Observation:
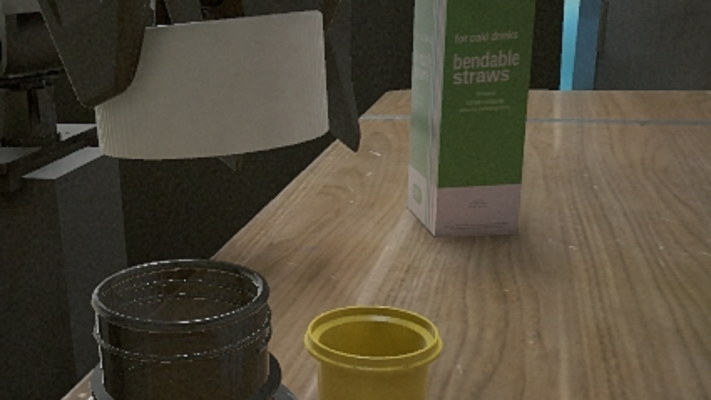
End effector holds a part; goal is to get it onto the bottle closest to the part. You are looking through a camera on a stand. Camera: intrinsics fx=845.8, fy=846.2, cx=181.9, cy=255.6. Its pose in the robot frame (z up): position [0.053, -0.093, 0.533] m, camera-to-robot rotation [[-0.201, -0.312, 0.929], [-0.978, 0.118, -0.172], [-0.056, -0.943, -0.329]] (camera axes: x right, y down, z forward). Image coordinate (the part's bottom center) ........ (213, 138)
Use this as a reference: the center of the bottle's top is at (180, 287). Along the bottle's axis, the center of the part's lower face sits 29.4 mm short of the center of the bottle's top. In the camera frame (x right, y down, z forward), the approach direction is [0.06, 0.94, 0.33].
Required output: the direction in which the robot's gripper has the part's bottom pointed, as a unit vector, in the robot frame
[-0.07, -0.03, -1.00]
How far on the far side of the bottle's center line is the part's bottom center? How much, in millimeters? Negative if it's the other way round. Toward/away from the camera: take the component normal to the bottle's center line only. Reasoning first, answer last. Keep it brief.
Bottom at (213, 138), bottle at (180, 287)
Gap along the axis ≈ 29.4 mm
Pushed straight on, it lands at (220, 304)
Its miss has a component of 19.2 px towards the camera
Scale that way ≈ 2.08 px/mm
Offset = 19.2 / 2.08 = 9.2 mm
Final answer: -9.2
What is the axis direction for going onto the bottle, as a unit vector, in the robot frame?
[0.00, 0.00, -1.00]
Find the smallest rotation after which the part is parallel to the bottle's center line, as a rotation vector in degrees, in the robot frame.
[2, -4, 0]
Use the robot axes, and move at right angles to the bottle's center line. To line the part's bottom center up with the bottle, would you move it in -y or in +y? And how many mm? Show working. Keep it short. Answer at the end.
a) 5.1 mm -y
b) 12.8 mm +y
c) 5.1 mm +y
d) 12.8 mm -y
Move right ≈ -7.1 mm, along [-0.20, -0.98, 0.00]
Move away from the camera ≈ 9.2 mm, along [0.98, -0.20, 0.00]
y: -7.1 × -0.98 + 9.2 × -0.2 = 5.1 mm
Final answer: c
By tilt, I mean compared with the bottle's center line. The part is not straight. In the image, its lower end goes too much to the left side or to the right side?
right
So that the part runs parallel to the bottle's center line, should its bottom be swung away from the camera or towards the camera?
Away
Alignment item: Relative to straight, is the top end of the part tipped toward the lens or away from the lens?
The top end is tipped 4° away from the lens.
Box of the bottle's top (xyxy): [91, 257, 269, 324]
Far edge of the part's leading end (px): (210, 124)
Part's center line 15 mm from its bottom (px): (205, 44)
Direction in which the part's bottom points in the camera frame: [0.10, 0.96, 0.27]
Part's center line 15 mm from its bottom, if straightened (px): (209, 44)
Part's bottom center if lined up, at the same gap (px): (170, 130)
